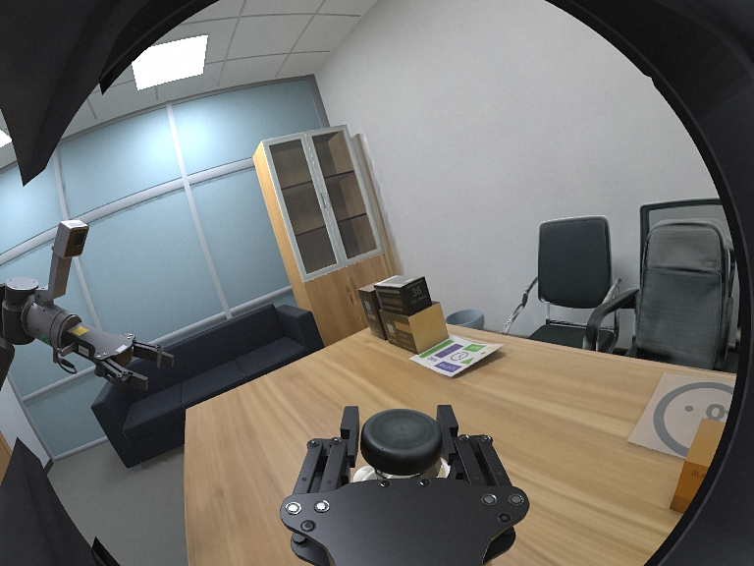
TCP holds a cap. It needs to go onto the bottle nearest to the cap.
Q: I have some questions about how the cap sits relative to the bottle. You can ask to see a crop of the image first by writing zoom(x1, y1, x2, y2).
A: zoom(350, 380, 470, 500)
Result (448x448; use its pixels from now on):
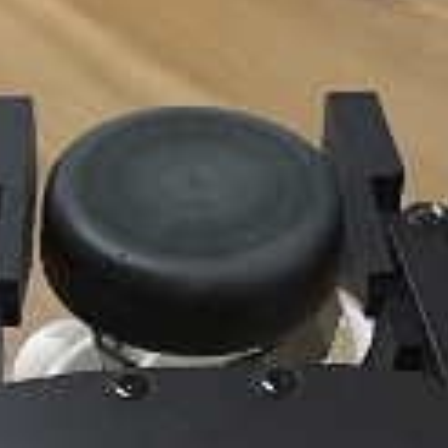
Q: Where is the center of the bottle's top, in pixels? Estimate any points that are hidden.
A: (207, 288)
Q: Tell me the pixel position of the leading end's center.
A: (191, 252)
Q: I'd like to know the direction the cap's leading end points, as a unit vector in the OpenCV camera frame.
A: [-0.03, 0.97, 0.25]
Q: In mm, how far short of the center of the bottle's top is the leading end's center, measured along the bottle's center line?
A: 9 mm
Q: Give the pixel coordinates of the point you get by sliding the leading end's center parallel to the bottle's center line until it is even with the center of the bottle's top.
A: (207, 297)
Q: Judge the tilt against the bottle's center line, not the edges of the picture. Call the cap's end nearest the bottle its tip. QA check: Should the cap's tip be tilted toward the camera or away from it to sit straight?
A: The tip should be tilted 5.9° toward the camera.
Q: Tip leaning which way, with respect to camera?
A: Away from the camera.
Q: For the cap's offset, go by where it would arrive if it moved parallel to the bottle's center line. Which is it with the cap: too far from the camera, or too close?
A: Too close to the camera, 2 mm.
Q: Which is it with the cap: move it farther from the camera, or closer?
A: Move it farther from the camera, 2 mm.
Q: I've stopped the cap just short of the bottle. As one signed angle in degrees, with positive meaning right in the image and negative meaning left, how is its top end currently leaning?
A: 17.7°
